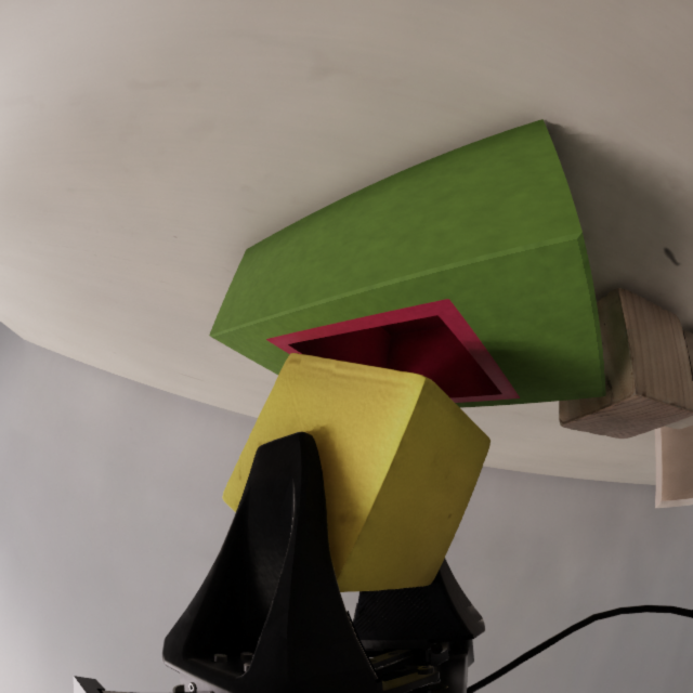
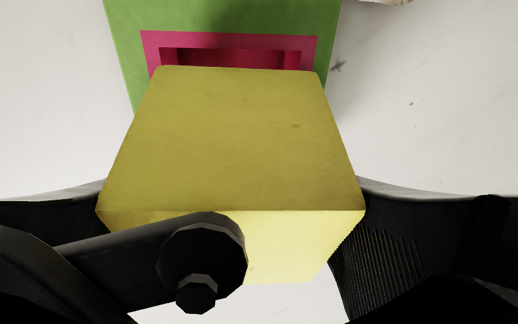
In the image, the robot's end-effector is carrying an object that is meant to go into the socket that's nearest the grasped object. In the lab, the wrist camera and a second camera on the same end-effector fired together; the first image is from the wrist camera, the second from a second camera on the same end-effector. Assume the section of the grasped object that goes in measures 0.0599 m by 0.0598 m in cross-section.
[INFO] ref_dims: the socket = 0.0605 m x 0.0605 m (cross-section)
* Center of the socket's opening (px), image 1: (400, 370)
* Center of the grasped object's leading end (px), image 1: (394, 398)
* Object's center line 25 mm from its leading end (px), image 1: (367, 461)
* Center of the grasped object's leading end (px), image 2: (238, 127)

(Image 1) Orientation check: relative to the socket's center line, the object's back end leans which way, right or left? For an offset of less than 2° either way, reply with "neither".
Left

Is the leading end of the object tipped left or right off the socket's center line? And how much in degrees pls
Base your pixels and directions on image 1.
12.5° right
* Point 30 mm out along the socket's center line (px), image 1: (386, 450)
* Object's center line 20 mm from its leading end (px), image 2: (237, 160)
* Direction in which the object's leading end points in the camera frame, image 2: [-0.05, -0.76, 0.65]
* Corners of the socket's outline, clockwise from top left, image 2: (157, 47), (302, 50), (287, 163), (179, 166)
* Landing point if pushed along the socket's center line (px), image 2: (237, 118)
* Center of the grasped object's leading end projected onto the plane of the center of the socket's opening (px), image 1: (399, 373)

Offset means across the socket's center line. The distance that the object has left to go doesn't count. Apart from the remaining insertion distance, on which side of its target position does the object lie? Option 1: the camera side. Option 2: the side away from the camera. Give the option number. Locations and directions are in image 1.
2

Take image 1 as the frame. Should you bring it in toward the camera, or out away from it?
In toward the camera

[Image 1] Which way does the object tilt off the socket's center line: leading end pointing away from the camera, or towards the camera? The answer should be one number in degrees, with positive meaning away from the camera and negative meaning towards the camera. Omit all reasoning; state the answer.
-5.9

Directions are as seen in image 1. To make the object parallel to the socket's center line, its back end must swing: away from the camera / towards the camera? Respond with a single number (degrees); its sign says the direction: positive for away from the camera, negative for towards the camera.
-5.9
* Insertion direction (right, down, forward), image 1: [0.21, -0.88, 0.42]
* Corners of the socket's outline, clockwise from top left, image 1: (287, 344), (437, 314), (502, 394), (379, 401)
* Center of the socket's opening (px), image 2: (233, 115)
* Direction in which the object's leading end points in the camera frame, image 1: [0.40, -0.87, 0.28]
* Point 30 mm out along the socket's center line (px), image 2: (234, 147)

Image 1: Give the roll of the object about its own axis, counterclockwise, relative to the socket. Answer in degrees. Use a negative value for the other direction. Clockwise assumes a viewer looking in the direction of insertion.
-0.6
